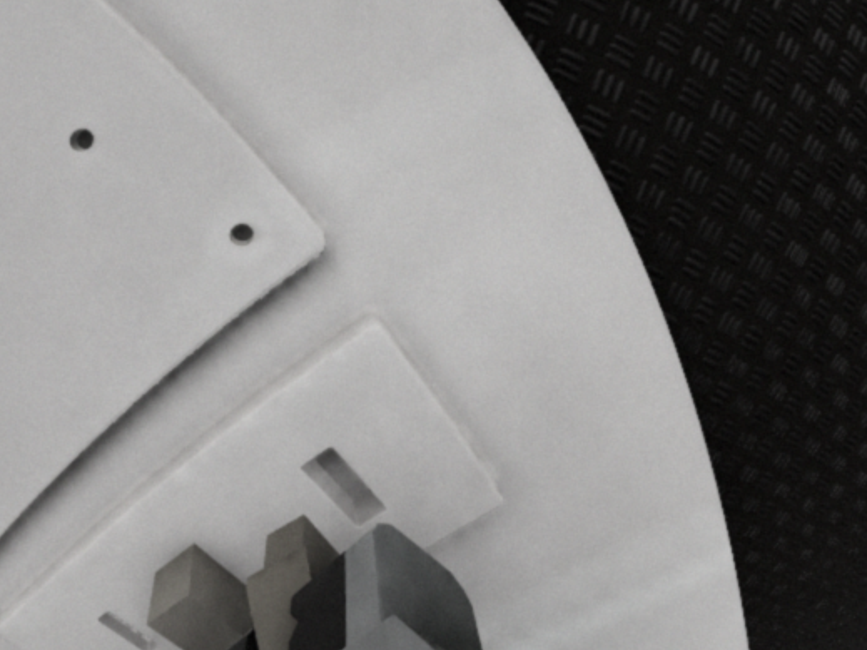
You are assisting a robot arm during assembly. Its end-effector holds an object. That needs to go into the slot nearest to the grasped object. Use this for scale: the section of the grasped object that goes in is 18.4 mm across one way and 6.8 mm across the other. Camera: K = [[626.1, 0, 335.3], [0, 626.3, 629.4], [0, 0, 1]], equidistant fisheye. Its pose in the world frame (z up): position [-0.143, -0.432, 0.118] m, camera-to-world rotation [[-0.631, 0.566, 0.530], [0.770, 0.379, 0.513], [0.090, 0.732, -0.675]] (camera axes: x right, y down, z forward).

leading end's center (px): (321, 564)
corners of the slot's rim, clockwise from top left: (299, 467), (331, 446), (387, 510), (357, 528)
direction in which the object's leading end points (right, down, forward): [-0.02, -0.73, 0.68]
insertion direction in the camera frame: [-0.09, -0.73, 0.68]
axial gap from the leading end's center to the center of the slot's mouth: 31 mm
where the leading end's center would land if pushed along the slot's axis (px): (309, 457)
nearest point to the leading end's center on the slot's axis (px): (364, 598)
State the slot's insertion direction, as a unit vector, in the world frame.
[0.00, 0.00, -1.00]
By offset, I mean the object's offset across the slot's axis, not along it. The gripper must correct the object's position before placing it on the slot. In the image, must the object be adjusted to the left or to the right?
To the right
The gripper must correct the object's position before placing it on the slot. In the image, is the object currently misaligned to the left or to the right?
To the left
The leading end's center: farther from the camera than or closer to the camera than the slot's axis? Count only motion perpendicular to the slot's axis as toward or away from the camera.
closer
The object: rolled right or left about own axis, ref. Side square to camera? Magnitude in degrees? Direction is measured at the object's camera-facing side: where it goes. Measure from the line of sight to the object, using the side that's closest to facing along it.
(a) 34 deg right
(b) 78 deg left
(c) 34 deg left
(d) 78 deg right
c
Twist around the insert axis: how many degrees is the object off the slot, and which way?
3°, clockwise
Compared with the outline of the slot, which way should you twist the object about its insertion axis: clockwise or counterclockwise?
Twist it counterclockwise.
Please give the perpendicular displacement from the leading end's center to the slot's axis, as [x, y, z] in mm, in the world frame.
[1.8, 10.4, 0.0]
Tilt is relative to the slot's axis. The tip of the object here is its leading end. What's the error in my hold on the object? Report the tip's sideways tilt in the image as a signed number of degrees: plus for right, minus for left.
4°
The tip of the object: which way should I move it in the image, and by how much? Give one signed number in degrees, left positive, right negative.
4°
